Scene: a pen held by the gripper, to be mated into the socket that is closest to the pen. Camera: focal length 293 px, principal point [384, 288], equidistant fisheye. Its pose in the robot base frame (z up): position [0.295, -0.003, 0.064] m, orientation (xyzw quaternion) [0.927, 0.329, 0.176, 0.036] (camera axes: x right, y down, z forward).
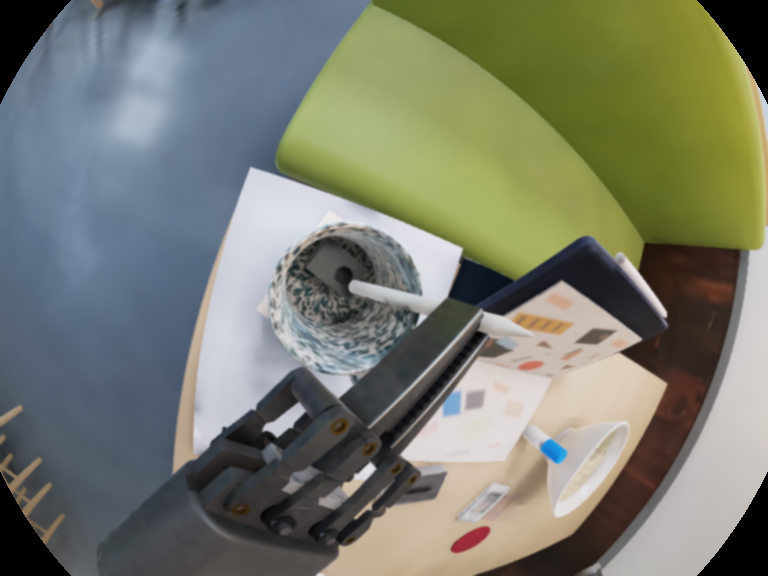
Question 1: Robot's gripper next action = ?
Tilt the pen's tail end 22° left, pivoting on its leading end. Shift the pen 5.0 mm left and 6.6 mm toward the top of the picture. Then guide it straight in.
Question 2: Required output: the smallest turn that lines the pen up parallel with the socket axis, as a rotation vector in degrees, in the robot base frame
[14, -17, 0]
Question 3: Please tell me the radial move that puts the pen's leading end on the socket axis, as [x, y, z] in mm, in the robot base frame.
[-8.1, 1.7, 0.0]
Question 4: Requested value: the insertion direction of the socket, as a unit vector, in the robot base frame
[0.00, 0.00, -1.00]
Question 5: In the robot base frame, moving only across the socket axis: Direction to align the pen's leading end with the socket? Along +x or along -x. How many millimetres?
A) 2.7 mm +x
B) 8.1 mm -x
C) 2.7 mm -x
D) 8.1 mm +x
B
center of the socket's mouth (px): [343, 275]
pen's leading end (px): [352, 285]
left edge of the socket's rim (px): [334, 276]
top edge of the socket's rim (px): [343, 266]
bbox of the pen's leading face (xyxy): [347, 280, 357, 291]
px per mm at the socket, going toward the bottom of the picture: 1.4
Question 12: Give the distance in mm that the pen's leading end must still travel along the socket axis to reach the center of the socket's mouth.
Unclear from nearly end-on: about 0 to 17 mm. A side view would settle it.
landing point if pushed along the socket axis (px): [350, 284]
